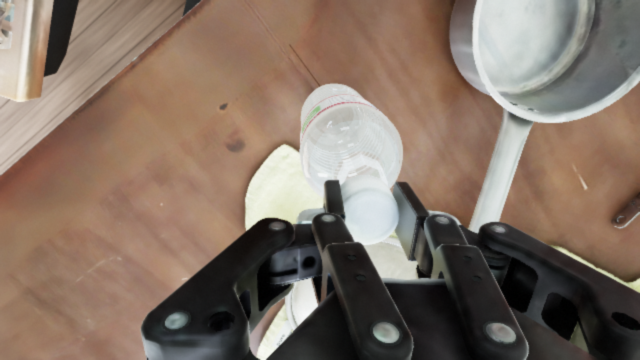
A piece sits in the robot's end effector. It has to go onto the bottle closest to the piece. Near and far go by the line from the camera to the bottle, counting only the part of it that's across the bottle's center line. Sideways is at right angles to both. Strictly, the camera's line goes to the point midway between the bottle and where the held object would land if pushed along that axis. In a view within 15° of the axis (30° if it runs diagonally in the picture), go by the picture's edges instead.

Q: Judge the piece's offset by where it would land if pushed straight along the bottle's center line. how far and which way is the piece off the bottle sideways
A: 4.1 mm left
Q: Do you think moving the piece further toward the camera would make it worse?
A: No
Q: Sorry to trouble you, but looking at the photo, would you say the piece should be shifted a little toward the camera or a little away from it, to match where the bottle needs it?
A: toward
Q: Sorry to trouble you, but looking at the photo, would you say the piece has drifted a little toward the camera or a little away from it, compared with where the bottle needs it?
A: away
